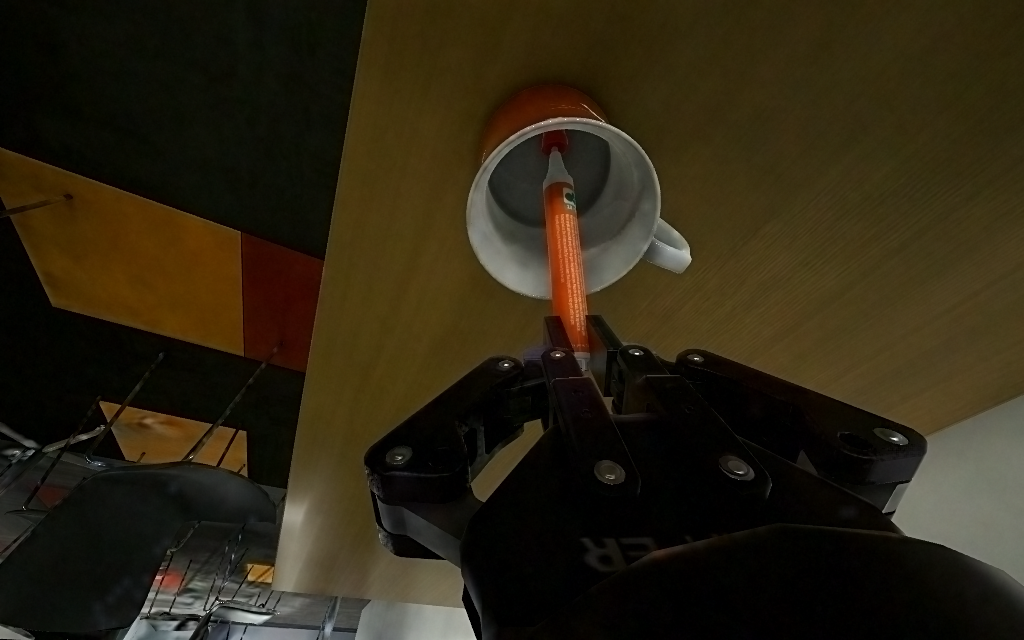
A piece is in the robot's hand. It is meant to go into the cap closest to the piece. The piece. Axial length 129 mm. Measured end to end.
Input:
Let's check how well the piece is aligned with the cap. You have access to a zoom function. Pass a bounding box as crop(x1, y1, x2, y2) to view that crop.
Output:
crop(510, 100, 610, 200)
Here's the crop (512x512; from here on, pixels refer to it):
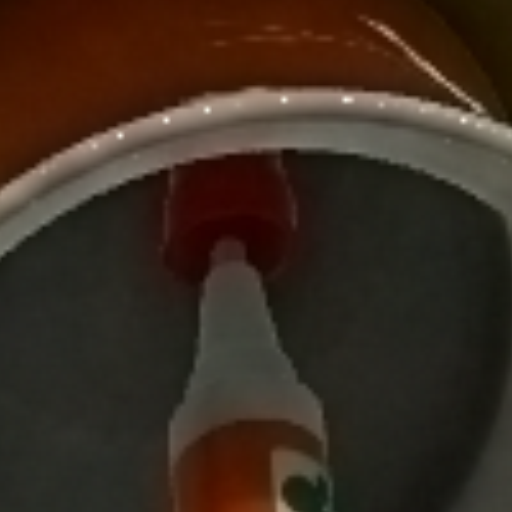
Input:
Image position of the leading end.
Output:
(227, 246)
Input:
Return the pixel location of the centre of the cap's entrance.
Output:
(230, 250)
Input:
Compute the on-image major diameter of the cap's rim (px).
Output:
113
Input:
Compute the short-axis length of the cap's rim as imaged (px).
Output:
69
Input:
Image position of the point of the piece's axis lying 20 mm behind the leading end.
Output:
(241, 391)
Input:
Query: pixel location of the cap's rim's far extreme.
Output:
(232, 284)
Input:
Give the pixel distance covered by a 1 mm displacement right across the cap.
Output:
8.9
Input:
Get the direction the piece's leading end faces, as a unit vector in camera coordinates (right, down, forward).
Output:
[-0.04, -0.95, 0.32]
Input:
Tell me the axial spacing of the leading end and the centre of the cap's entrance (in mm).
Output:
1.0
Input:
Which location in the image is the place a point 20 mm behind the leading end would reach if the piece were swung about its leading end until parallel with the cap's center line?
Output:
(237, 411)
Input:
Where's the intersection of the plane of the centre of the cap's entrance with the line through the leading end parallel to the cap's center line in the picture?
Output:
(227, 238)
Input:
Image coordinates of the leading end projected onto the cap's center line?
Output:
(231, 258)
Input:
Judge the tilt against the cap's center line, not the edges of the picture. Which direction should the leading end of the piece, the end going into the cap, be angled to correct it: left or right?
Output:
right
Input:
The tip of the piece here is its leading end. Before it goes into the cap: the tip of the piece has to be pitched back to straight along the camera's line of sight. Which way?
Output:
Toward the lens
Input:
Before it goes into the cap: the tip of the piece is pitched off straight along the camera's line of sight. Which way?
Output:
Away from the lens
